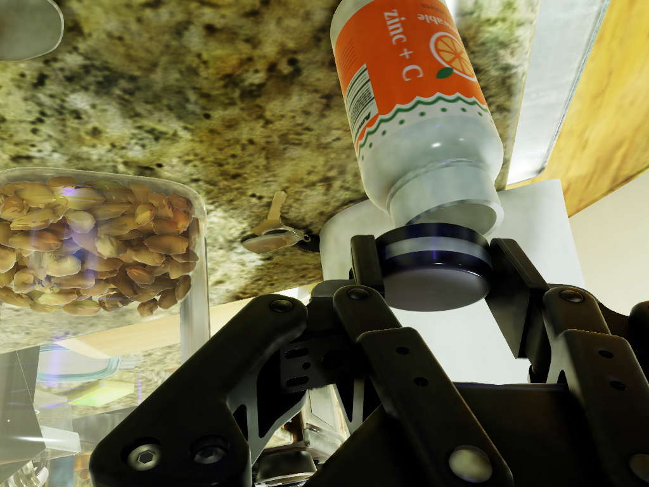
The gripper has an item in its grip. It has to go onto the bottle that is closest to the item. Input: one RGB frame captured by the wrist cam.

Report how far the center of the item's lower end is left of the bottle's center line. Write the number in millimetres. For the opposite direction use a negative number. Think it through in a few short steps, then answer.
Leading end at (427, 251), bottle at (450, 229)
Gap along the axis ≈ 5.3 mm
Pushed straight on, it lands at (423, 237)
Its miss has a component of 28.0 px left
Scale that way ≈ 3.03 px/mm
Offset = 28.0 / 3.03 = 9.2 mm
Final answer: 9.2

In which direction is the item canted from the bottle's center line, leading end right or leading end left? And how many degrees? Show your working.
Leading end at (427, 251)
10 mm back along its center line: (428, 278)
If it were straight, that would be at (434, 278)
The difference has a component of 5.7 px left
At about 3.11 px/mm, that's 5.7 / 3.11 = 1.8 mm
Its rear end leans asin(1.8 / 10) = 10° that way, so its leading end points right
Final answer: Right, 10 degrees
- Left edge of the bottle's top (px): (397, 244)
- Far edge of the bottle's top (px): (455, 250)
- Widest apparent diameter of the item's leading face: 121 px
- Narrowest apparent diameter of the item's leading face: 54 px
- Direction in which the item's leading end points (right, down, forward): [0.04, -0.88, 0.46]
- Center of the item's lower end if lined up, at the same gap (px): (454, 242)
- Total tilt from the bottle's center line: 11 degrees
